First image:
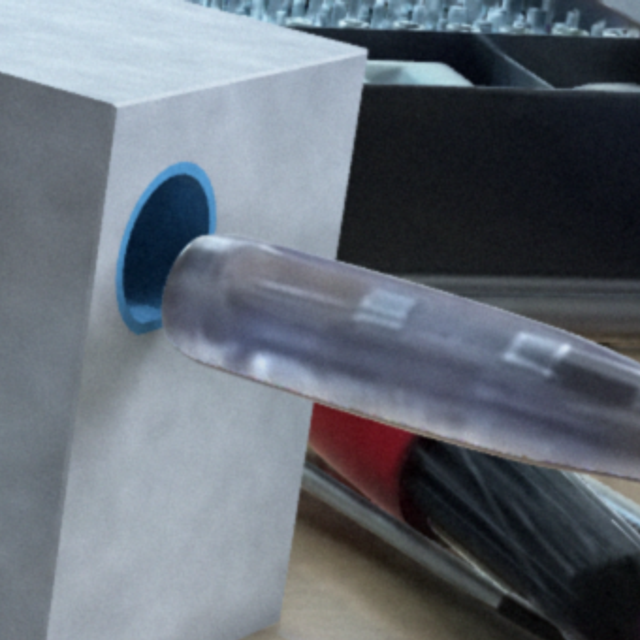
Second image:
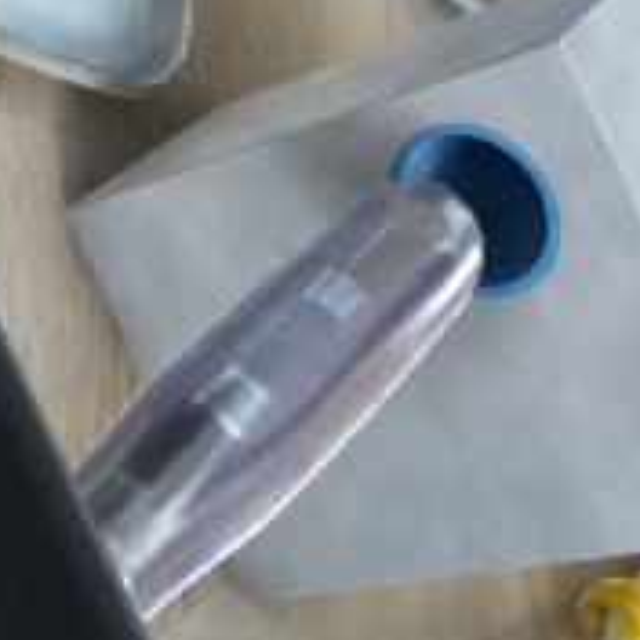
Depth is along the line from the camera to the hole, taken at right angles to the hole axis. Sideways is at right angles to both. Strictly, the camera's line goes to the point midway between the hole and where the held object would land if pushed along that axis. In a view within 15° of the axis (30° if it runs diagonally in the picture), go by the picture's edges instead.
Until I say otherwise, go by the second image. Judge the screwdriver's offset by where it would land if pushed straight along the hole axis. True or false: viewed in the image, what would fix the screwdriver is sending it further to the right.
True

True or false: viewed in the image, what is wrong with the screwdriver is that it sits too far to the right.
False

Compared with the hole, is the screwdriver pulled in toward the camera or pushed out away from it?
Pushed out
